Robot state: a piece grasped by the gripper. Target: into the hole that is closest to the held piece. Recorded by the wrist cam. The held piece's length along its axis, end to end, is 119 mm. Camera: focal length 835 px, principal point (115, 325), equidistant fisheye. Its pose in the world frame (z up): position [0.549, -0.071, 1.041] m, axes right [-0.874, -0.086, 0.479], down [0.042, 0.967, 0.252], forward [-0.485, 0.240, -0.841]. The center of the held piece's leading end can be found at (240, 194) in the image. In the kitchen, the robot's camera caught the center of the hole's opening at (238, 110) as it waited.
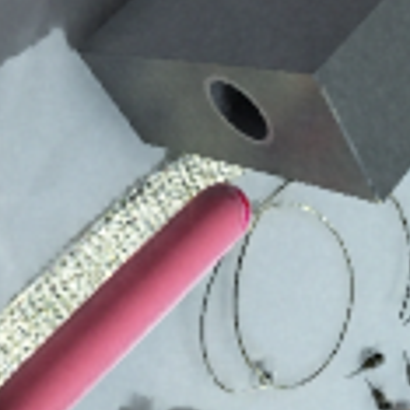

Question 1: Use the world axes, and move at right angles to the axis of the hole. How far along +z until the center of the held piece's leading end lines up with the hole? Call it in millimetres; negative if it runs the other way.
5.2
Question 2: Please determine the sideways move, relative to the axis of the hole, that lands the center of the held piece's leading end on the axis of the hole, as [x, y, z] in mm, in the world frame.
[12.1, -11.3, 5.2]
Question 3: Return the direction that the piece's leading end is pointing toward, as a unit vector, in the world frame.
[-0.76, -0.64, -0.08]
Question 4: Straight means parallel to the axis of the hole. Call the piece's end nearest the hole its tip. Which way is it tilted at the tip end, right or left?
right
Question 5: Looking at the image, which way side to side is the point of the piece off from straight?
Right
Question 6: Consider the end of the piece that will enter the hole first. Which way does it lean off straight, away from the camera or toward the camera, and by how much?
Away from the camera, 7.4°
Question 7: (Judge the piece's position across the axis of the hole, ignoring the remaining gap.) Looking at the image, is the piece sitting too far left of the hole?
No
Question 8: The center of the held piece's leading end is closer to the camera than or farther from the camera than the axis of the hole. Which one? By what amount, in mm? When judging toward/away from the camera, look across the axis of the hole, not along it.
farther, 12.8 mm
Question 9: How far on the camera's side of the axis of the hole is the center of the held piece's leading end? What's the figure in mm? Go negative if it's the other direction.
-12.8
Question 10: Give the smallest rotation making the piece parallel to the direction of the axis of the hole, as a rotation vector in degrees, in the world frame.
[-3, 3, 7]
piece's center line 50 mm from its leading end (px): (74, 358)
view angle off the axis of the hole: 64.4°
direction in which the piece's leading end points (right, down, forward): [0.68, -0.68, 0.28]
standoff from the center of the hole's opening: 8.0 mm
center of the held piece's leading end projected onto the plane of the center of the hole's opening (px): (263, 168)
